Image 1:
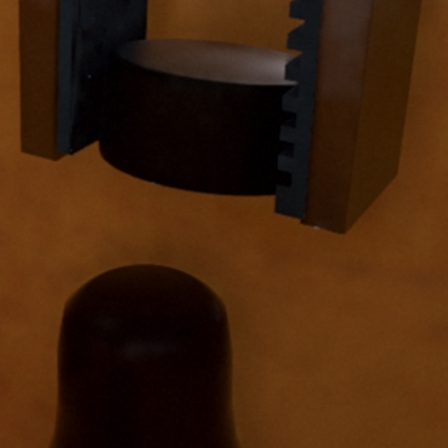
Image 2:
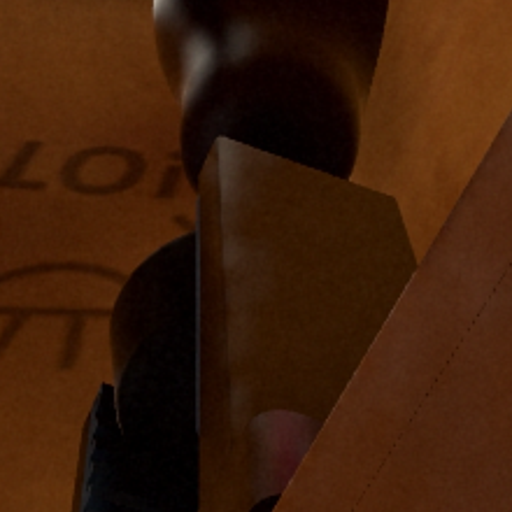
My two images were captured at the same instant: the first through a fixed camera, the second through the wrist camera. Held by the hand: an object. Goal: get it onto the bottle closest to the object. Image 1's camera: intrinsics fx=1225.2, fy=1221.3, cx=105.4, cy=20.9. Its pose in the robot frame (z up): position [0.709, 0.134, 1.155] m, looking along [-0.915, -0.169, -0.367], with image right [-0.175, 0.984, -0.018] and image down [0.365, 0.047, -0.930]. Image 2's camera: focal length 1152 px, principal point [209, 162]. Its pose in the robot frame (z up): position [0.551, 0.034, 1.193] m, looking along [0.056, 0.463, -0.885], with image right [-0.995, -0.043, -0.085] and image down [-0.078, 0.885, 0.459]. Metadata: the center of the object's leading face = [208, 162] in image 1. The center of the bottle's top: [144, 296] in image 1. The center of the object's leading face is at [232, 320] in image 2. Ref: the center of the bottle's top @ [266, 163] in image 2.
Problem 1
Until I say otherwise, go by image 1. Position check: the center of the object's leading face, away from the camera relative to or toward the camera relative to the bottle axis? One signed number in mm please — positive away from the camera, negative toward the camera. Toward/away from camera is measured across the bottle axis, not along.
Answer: -4
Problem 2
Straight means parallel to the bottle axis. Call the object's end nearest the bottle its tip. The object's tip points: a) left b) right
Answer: a
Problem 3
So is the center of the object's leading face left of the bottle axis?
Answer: no
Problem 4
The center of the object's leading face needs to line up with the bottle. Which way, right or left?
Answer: left
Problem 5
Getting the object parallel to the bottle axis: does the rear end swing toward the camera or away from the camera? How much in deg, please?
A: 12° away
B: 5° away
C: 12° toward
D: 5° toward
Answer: C
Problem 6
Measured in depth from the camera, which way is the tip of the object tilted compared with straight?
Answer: Toward the camera
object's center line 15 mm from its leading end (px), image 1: [219, 59]
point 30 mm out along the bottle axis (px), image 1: [143, 120]
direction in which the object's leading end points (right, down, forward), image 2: [-0.13, -0.53, 0.84]
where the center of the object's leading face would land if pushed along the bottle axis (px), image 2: [244, 221]
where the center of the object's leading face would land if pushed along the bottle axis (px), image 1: [206, 312]
